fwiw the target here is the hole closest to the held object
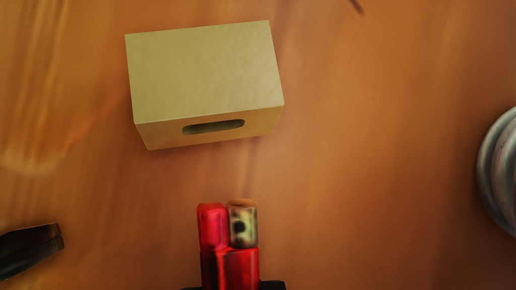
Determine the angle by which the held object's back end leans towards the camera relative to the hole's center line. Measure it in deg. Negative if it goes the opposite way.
-26

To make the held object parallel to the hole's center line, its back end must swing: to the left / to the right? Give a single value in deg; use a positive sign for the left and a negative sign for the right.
-6

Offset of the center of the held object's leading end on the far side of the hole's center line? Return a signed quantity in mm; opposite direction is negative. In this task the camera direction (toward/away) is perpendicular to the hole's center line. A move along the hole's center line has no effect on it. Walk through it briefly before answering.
Leading end at (226, 202), hole at (213, 127)
Gap along the axis ≈ 27.9 mm
Pushed straight in, it lands at (215, 126)
Its miss has a component of 0.1 px nearer to the camera
Scale that way ≈ 0.81 px/mm
Offset = 0.1 / 0.81 = 0.1 mm
Final answer: -0.1
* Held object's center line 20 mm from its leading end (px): (229, 256)
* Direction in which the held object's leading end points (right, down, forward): [-0.03, -0.98, -0.19]
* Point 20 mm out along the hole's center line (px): (221, 180)
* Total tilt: 26 degrees
